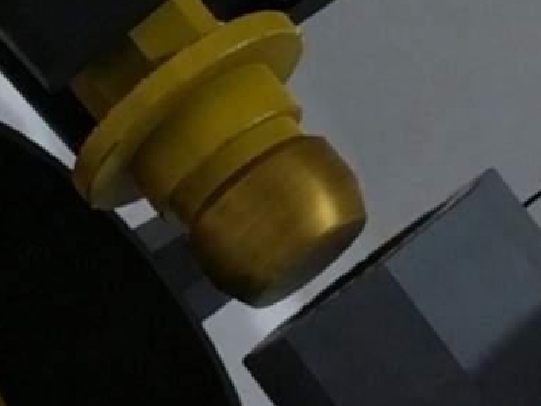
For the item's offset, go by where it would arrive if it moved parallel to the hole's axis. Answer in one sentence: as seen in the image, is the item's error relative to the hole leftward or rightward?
Its error is leftward.
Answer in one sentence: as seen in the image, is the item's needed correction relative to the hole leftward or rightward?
Its needed correction is rightward.
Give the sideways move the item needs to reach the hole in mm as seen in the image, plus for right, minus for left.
+4.5 mm
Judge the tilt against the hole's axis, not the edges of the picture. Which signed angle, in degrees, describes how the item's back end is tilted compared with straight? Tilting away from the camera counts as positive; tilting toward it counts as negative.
+13°
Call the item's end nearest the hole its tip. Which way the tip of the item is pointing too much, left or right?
It points too much to the right.
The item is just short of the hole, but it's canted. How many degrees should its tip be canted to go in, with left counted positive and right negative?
+2°
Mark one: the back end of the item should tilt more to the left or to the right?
right
